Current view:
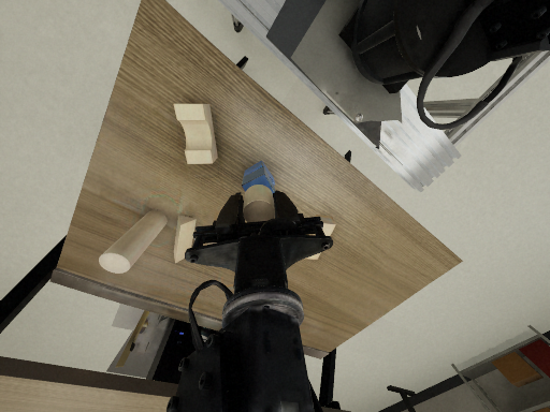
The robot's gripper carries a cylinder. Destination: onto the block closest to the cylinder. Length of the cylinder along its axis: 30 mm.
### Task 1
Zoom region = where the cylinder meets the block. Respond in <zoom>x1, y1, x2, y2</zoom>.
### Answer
<zoom>210, 120, 320, 230</zoom>
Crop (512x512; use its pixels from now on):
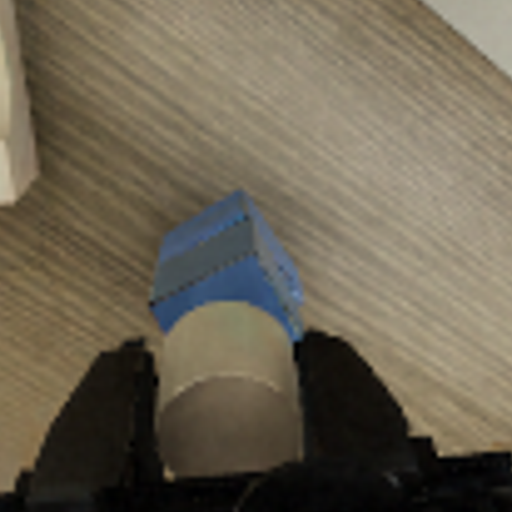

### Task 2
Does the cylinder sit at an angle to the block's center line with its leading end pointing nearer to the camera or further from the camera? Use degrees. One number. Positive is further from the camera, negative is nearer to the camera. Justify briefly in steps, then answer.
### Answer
Leading end at (228, 360)
30 mm back along its center line: (230, 438)
If it were straight, that would be at (229, 425)
The difference has a component of 13.6 px further from the camera
At about 4.57 px/mm, that's 13.6 / 4.57 = 3.0 mm
Its back end leans asin(3.0 / 30) = 6° that way, so its leading end points nearer to the camera
So: -6

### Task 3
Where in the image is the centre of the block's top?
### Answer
(228, 330)

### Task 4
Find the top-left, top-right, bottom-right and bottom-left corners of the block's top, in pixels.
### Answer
(142, 306), (255, 248), (311, 353), (204, 405)

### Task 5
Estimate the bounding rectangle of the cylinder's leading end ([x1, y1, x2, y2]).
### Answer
[162, 300, 293, 414]

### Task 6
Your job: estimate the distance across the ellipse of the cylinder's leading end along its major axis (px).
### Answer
132 px

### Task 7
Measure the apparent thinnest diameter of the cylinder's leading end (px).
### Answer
114 px

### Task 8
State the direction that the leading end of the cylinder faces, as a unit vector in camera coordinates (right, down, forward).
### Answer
[-0.09, -0.55, 0.83]

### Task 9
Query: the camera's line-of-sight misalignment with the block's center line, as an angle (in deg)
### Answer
23 degrees

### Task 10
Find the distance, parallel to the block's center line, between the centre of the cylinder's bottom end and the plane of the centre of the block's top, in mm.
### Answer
Unclear from this far: about 7 to 28 mm. A closer look would help.

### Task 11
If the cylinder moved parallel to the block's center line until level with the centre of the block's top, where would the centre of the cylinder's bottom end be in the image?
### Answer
(227, 332)

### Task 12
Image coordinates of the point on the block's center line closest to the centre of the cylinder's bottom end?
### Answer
(229, 358)
